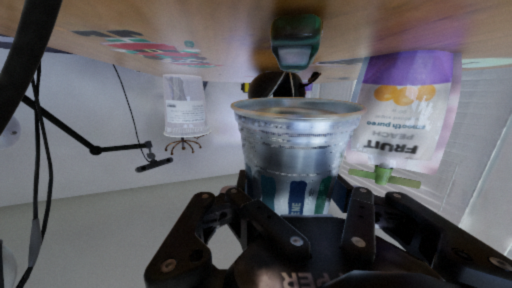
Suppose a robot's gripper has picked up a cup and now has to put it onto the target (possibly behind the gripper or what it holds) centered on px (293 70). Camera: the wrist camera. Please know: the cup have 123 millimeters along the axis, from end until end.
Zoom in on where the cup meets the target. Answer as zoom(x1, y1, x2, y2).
zoom(170, 20, 390, 240)
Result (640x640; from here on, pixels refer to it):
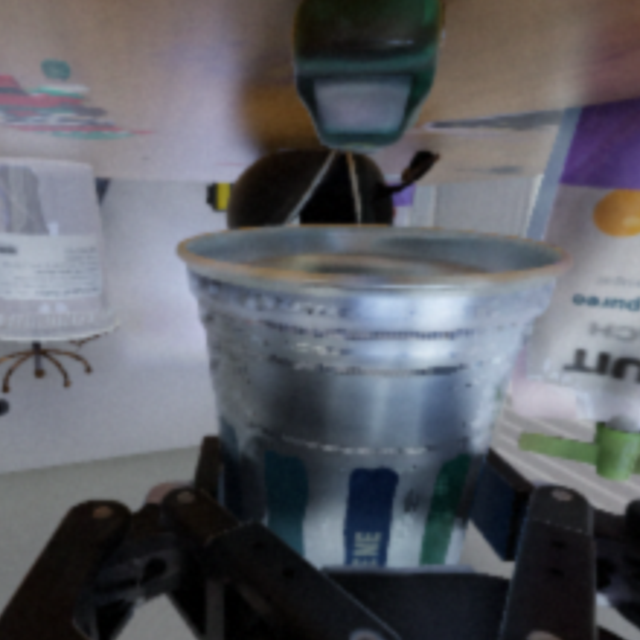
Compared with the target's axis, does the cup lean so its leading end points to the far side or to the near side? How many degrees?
near side, 4.3 deg
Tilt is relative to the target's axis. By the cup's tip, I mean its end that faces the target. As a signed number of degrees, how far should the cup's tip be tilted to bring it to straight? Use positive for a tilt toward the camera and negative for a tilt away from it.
-4.3°
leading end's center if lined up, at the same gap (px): (351, 243)
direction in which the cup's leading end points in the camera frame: [0.00, -0.93, -0.36]
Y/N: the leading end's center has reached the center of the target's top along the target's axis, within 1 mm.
no
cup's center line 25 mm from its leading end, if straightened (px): (351, 333)
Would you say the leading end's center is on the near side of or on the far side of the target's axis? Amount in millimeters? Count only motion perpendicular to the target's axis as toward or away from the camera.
Unclear from this view: probably between 3.0 mm to the near side and 18.0 mm to the far side. A closer look or another angle would help.
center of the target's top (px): (359, 146)
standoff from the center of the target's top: 21.2 mm
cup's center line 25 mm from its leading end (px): (352, 331)
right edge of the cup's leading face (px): (561, 246)
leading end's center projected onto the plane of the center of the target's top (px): (367, 153)
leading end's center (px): (359, 240)
